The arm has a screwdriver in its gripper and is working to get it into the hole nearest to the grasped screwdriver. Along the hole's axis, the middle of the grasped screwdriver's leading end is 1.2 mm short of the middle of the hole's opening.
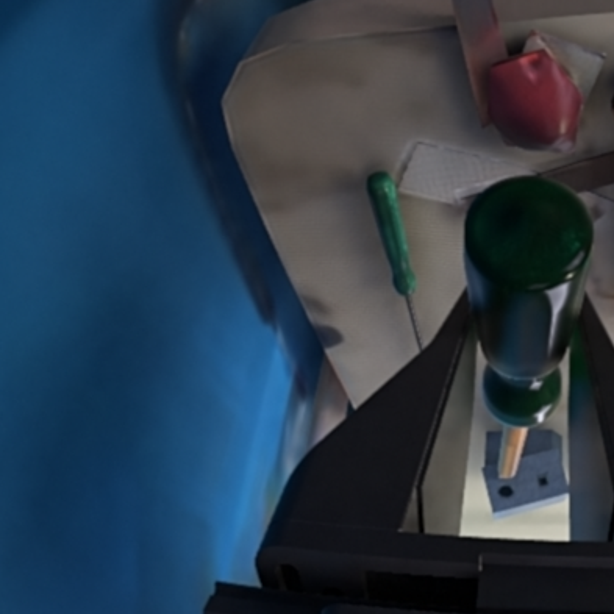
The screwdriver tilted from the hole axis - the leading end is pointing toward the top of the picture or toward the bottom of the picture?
down
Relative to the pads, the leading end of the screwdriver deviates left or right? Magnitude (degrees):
1 degree left
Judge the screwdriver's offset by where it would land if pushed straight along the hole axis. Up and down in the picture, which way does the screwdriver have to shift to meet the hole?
Down
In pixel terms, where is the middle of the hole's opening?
[505, 489]
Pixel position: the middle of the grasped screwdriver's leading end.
[505, 476]
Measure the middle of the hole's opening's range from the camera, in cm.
31.2 cm
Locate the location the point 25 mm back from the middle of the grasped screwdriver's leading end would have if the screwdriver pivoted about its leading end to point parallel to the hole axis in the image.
[505, 468]
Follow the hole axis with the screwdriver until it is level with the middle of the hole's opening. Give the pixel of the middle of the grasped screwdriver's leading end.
[505, 476]
